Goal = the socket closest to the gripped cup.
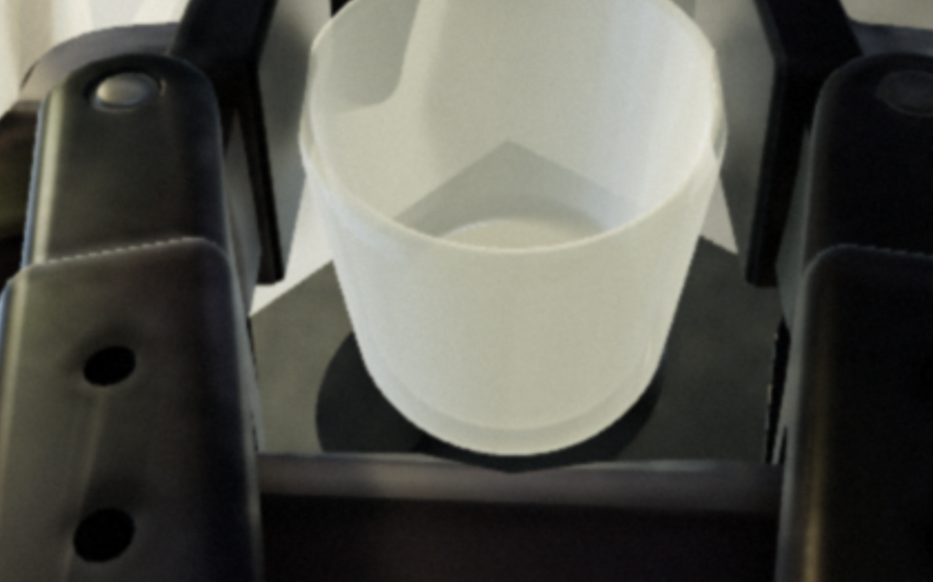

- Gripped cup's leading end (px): (509, 326)
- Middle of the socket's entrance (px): (486, 371)
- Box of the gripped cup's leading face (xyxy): [362, 211, 659, 461]
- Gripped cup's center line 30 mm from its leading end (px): (509, 147)
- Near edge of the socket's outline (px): (530, 507)
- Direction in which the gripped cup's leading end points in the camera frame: [0.05, 0.71, 0.71]
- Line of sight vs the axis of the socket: 47.4°
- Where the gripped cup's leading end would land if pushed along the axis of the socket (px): (521, 363)
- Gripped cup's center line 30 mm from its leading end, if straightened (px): (437, 107)
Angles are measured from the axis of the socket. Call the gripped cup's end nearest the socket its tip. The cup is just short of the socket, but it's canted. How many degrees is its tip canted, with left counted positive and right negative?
+10.0°
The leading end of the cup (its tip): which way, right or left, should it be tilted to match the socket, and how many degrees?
Right, 10.0°
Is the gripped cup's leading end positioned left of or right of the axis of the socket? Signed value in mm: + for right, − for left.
4.1
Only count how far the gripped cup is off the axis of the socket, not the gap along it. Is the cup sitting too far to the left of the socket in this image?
No
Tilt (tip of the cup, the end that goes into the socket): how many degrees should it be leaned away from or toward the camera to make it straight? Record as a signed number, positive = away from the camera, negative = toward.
-16.7°
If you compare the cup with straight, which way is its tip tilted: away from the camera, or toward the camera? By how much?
Away from the camera, 16.7 degrees
